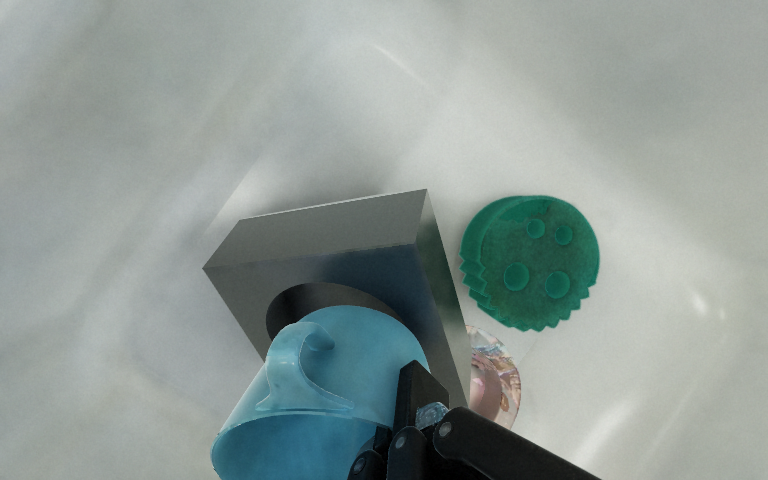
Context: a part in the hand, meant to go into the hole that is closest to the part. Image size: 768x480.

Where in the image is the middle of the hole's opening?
(338, 339)
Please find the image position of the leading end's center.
(356, 348)
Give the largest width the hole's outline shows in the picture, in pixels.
153 px
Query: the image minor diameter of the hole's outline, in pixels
97 px
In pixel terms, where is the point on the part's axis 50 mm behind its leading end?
(338, 444)
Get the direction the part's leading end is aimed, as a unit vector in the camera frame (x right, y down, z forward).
[0.10, -0.62, 0.78]
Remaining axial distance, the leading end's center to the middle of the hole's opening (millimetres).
10.6 mm
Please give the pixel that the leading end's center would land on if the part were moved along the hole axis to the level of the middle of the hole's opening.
(361, 332)
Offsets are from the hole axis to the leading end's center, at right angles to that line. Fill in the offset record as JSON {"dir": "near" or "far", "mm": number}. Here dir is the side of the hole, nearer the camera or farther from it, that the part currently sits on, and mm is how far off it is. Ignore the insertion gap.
{"dir": "near", "mm": 11.3}
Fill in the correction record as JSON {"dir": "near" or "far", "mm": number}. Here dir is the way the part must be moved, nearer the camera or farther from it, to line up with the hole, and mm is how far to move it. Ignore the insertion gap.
{"dir": "far", "mm": 11.3}
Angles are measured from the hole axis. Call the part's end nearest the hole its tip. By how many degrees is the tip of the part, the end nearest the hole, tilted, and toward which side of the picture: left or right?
5° to the left
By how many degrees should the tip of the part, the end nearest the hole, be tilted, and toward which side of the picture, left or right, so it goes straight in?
5° to the right
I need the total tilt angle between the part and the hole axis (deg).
5 degrees
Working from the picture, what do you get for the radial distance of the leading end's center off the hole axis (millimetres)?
15.2 mm
